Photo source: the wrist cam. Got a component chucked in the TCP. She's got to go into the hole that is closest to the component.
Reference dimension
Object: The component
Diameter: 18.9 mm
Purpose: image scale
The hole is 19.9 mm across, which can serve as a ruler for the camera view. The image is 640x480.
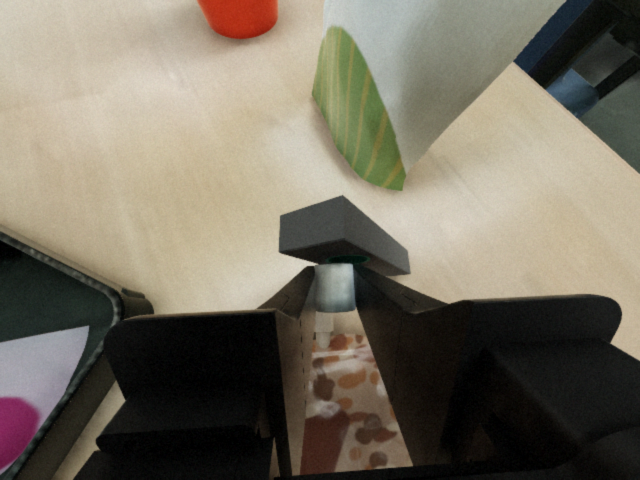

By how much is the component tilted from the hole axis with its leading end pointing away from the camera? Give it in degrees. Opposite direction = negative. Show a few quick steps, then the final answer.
If it were straight, the component would be seen about 79° from end-on
It's seen about 84° from end-on
Its back end leans 84 - 79 = 5° away from the camera, so its leading end points towards the camera
=> -5
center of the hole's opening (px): (347, 260)
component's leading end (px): (333, 264)
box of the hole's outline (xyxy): [328, 255, 367, 264]
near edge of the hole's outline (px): (348, 255)
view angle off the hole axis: 78 degrees
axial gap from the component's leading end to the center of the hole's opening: 3.0 mm
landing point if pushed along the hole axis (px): (333, 258)
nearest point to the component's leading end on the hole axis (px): (347, 265)
